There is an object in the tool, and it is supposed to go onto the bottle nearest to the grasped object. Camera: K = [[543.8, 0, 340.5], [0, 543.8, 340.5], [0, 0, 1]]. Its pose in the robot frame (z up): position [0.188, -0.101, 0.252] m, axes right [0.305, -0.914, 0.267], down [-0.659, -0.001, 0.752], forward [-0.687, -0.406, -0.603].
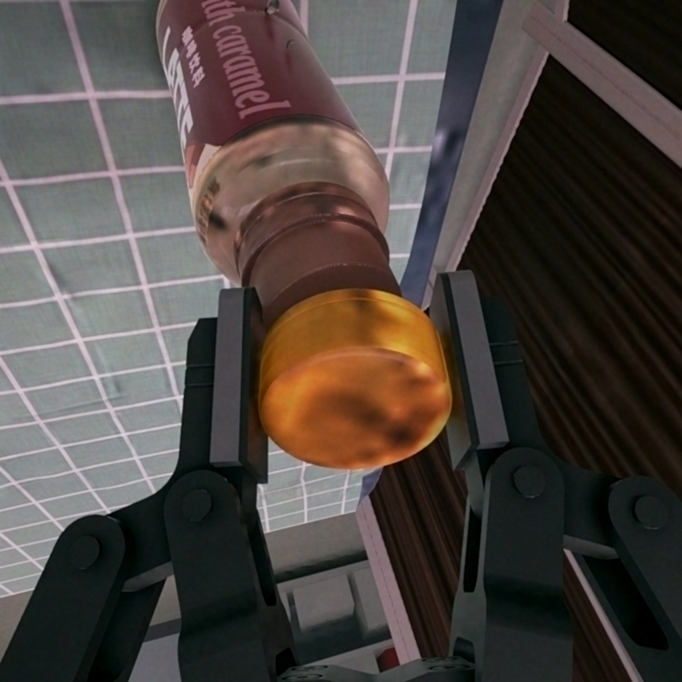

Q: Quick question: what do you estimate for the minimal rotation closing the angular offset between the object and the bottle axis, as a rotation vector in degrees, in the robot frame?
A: [15, -4, 0]
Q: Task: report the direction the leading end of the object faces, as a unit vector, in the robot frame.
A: [-0.07, -0.26, -0.96]
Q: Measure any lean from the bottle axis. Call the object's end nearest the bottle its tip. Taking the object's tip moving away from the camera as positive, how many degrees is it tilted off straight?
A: 12°
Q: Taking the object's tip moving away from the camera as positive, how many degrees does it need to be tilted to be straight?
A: -12°
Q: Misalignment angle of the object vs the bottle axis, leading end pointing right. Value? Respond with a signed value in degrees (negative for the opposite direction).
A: 11
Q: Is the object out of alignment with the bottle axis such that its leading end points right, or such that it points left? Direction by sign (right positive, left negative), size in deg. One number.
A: 11
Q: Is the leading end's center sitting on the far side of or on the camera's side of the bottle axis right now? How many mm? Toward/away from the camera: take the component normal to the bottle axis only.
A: camera's side, 0.1 mm
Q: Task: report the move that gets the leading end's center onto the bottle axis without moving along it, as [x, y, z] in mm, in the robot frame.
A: [-0.5, 0.5, 0.0]
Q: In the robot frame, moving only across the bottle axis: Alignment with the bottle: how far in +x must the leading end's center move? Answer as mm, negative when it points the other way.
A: -0.5
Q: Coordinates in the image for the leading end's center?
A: (351, 359)
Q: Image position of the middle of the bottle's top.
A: (333, 319)
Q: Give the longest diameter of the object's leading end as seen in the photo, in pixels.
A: 180 px
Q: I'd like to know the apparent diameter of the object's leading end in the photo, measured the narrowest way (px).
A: 128 px
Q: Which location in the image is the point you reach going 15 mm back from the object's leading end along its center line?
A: (355, 411)
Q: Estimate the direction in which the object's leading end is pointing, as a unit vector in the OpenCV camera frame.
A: [-0.04, -0.67, 0.74]
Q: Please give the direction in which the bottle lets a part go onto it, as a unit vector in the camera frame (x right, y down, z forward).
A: [-0.27, -0.75, 0.60]
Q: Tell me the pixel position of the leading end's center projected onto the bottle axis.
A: (348, 361)
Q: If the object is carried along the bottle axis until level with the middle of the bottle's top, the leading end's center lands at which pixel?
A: (336, 318)
